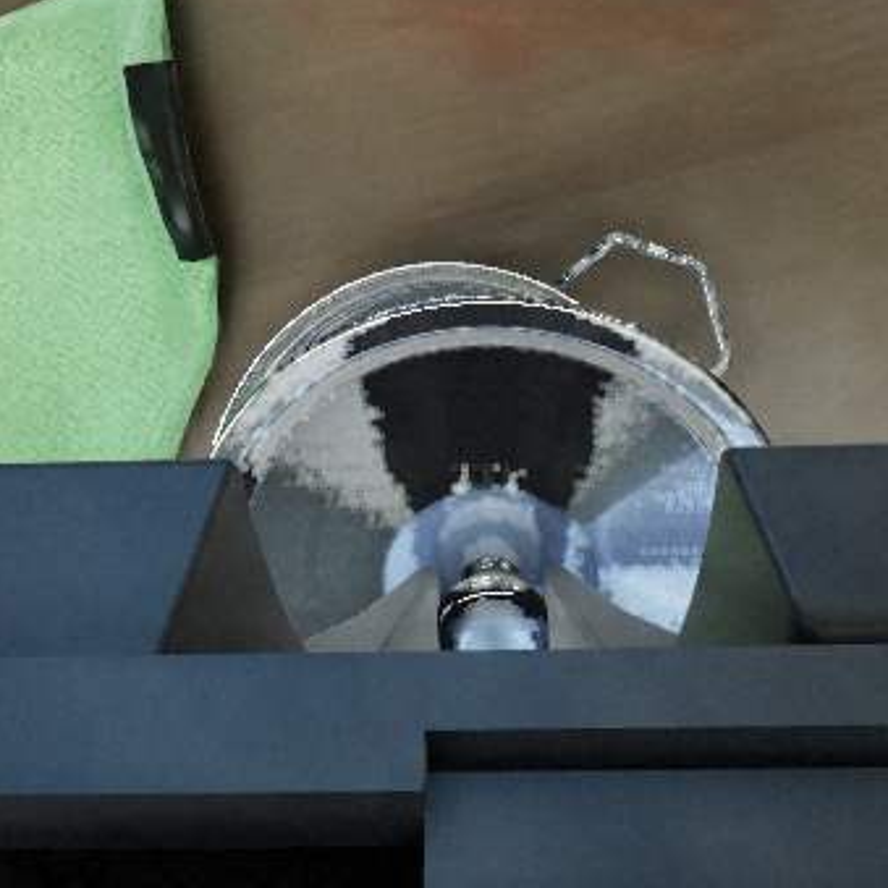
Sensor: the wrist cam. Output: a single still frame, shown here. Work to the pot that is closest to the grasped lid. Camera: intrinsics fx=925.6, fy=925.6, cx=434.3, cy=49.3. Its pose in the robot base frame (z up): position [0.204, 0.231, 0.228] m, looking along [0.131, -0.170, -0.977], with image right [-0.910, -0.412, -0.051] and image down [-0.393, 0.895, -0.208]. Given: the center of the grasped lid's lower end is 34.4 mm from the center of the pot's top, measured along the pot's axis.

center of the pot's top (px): [447, 519]
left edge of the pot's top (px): [198, 515]
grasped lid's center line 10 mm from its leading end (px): [492, 622]
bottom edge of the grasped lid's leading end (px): [491, 816]
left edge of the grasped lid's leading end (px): [188, 569]
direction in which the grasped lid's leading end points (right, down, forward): [0.03, -0.21, 0.98]
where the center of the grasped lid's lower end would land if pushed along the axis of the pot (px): [489, 511]
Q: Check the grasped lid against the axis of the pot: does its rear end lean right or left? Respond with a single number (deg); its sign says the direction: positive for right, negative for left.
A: 1
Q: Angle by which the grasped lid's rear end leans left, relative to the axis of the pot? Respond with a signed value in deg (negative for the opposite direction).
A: -1
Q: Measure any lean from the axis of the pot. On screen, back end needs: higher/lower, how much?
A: Higher, 24°
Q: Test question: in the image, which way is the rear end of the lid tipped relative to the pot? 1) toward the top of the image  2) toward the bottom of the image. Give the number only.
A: 2
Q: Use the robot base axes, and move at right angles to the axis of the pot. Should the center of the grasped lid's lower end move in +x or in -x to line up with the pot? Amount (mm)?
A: +x, 7 mm
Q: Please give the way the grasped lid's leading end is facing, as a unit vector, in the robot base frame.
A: [0.18, -0.37, -0.91]
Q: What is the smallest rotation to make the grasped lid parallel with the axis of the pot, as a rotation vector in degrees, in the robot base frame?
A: [22, 11, 0]
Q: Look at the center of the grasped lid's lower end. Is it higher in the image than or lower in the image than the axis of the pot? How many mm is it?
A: higher, 2 mm
